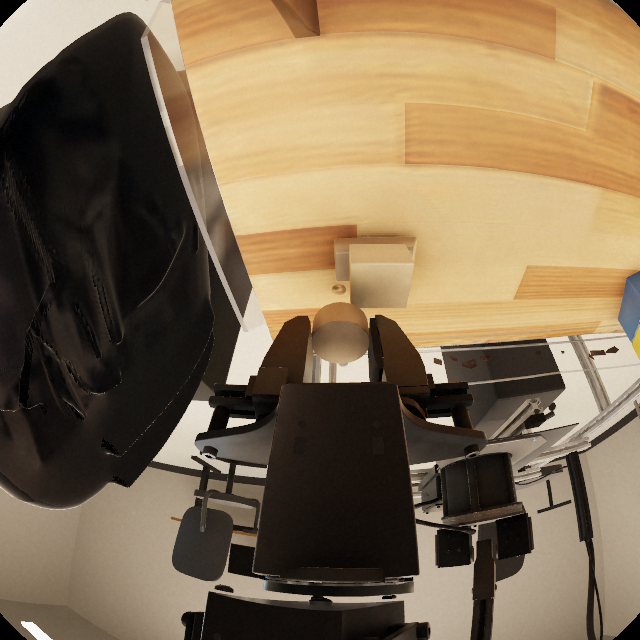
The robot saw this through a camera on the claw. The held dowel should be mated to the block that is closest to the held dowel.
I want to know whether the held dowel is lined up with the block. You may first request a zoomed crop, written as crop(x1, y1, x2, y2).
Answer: crop(270, 210, 480, 420)
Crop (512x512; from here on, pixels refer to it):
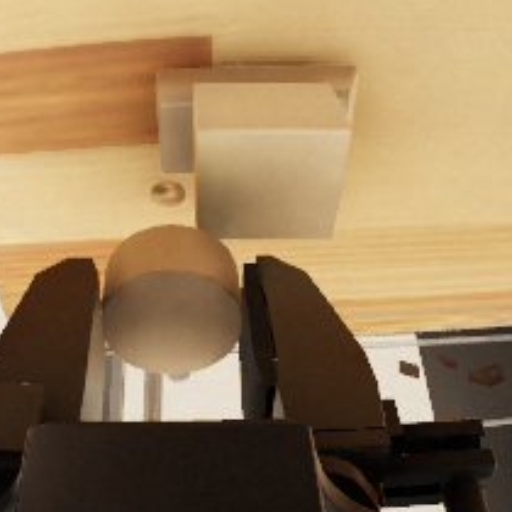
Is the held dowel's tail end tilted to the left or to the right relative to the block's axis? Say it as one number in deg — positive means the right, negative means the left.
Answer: +1.3
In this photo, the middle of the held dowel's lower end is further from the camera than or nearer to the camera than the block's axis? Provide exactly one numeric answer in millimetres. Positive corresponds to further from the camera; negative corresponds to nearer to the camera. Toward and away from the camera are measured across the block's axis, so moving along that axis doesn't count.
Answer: +14
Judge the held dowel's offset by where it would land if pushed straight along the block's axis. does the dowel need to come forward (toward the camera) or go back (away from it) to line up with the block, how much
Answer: forward, 14 mm
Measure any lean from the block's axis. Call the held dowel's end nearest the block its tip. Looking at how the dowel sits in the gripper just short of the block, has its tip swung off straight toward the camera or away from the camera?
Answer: Its tip has swung 10.2° away from the camera.
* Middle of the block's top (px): [270, 189]
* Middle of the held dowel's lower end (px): [171, 278]
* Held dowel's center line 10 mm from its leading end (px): [171, 310]
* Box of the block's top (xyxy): [195, 130, 354, 242]
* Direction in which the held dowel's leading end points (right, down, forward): [0.05, -0.62, 0.78]
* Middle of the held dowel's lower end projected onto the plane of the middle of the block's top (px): [171, 244]
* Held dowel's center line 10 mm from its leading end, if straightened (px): [171, 317]
